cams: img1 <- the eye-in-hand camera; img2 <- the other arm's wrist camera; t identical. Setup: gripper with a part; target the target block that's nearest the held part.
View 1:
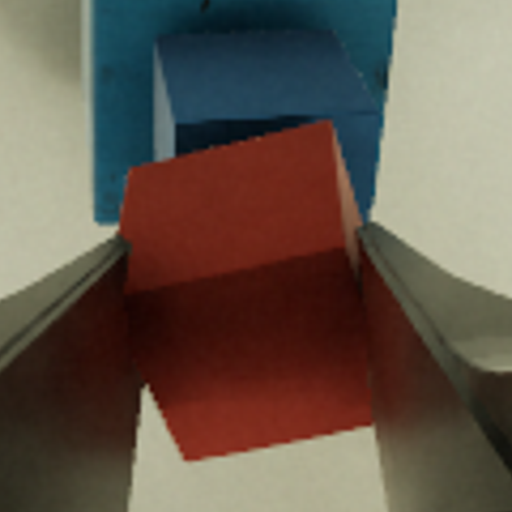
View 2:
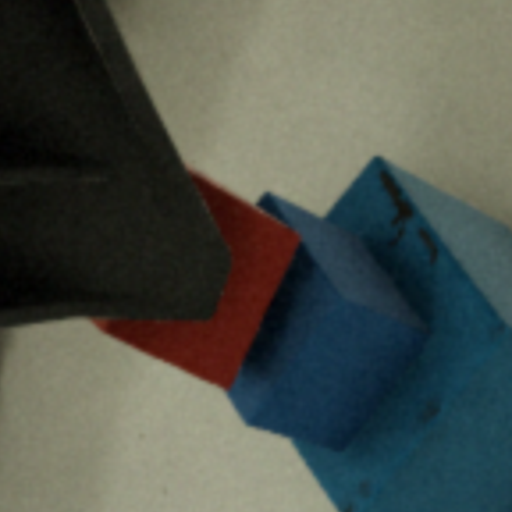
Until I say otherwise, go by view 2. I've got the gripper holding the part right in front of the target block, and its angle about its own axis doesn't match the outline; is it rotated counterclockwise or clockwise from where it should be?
It's rotated 18.3° counterclockwise from where it should be.

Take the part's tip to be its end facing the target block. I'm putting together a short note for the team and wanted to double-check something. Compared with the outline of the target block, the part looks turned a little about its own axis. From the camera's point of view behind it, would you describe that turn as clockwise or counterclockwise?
Counterclockwise

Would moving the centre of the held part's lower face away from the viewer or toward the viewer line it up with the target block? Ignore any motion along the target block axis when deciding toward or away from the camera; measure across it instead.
Toward

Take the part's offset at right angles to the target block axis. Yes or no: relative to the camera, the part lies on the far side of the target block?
Yes

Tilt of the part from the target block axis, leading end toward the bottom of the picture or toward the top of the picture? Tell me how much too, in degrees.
Down, 3.6°

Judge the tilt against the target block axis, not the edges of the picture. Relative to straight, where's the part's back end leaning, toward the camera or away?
It's leaning away from the camera.
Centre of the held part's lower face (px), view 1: [258, 227]
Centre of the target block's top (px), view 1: [275, 205]
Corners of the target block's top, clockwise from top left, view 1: [172, 121], [383, 110], [366, 278], [173, 294]
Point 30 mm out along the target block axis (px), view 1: [321, 338]
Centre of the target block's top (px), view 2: [253, 305]
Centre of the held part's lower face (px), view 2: [226, 286]
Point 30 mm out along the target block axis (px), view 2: [140, 257]
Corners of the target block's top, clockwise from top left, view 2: [265, 187], [342, 298], [243, 427], [171, 312]
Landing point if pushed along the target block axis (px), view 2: [244, 293]
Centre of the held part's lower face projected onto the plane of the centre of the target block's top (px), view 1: [252, 208]

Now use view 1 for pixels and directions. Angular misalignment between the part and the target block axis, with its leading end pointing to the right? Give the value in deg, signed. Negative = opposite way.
9.7
